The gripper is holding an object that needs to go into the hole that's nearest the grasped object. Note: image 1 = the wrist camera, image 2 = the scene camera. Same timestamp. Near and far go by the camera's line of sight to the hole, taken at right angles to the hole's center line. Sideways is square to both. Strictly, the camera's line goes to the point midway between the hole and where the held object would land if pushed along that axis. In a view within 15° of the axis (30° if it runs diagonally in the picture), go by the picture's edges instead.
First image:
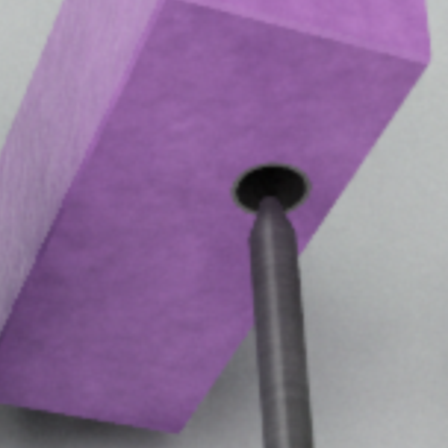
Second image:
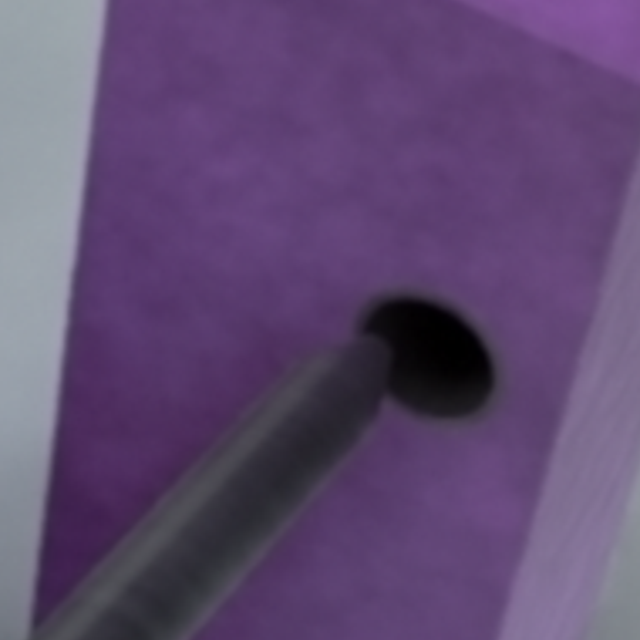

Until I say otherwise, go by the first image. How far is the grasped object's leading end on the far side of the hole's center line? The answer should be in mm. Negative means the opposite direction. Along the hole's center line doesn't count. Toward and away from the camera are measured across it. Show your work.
The first image: leading end at (269, 200), hole at (271, 190)
The second image: leading end at (378, 347), hole at (427, 359)
Let g be the gap along the axis, d the offset away from the first image's camera, and s the offset to the right in the first image
s ≈ -0.2 mm
In the first image it looks 1.0 mm out along the axis: 0.78 g + 0.63 d = 1.0
In the second image it looks -2.3 mm across the axis (right is positive): 0.7 d + 0.72 s = -2.3
Solving: g = 3.8 mm, d = -3.1 mm
Answer: -3.1
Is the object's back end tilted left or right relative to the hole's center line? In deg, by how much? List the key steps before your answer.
Leading end at (269, 200)
20 mm back along its center line: (281, 357)
If it were straight, that would be at (281, 364)
The difference has a component of 1.2 px right
At about 9.92 px/mm, that's 1.2 / 9.92 = 0.1 mm
Its back end leans asin(0.1 / 20) = 0° that way
Answer: 0°
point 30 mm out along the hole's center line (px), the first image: (288, 435)
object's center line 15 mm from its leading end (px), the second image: (233, 504)
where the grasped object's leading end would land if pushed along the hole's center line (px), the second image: (409, 309)
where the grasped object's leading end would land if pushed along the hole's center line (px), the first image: (267, 171)
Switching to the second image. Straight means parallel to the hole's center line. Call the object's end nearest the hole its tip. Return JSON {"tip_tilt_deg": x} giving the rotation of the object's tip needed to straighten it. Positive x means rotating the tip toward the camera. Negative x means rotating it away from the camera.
{"tip_tilt_deg": 3}
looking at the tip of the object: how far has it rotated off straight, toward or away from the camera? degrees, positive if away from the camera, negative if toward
+3°
